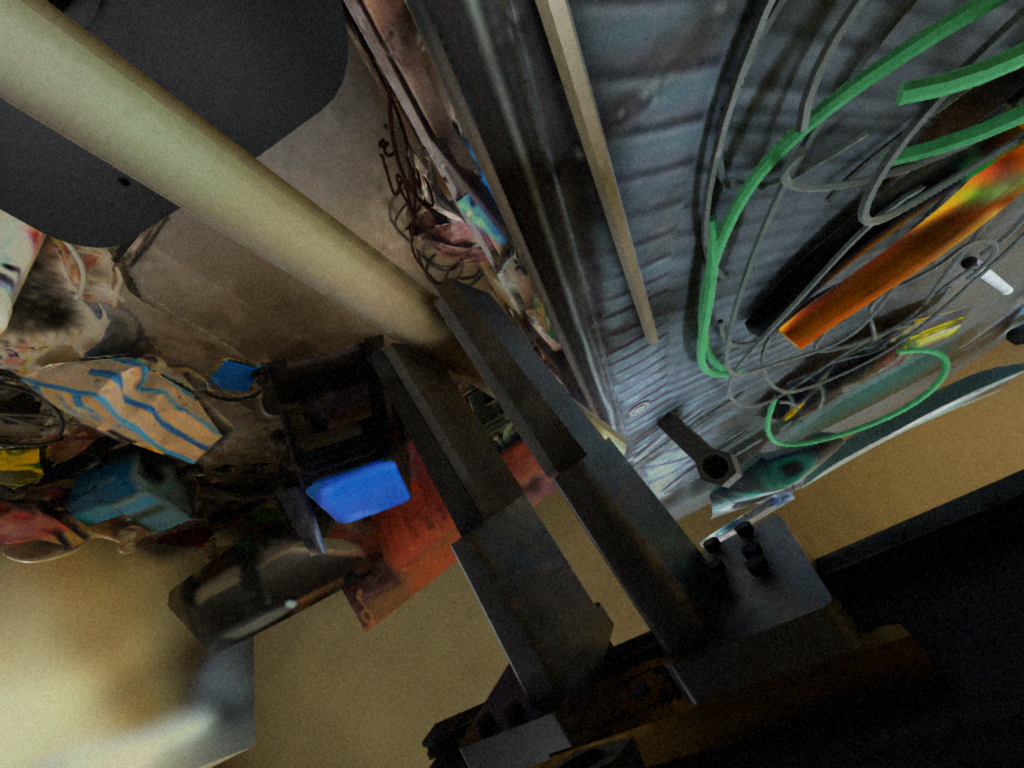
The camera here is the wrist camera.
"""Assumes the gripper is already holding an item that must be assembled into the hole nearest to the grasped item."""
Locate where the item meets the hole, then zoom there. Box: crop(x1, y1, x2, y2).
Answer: crop(560, 360, 740, 540)
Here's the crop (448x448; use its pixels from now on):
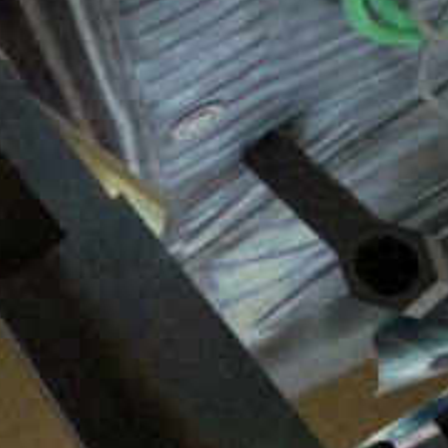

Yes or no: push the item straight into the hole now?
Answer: No. Tilt the item's back end 3° right and 12° down in the image, pivoting on its leading end. Move the item 14 mm right and 3 mm up in the image. Then guide it straight in.
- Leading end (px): [126, 221]
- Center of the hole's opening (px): [385, 265]
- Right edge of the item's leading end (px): [167, 216]
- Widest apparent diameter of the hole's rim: 66 px
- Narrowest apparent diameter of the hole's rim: 58 px
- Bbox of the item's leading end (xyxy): [88, 180, 166, 263]
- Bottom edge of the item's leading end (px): [125, 263]
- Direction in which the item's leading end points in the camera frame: [0.63, 0.43, 0.65]

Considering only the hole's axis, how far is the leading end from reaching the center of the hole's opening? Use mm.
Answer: Unclear from nearly end-on: roughly 125 to 156 mm. A look from the side would settle it.
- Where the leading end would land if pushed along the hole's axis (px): [331, 279]
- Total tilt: 12°
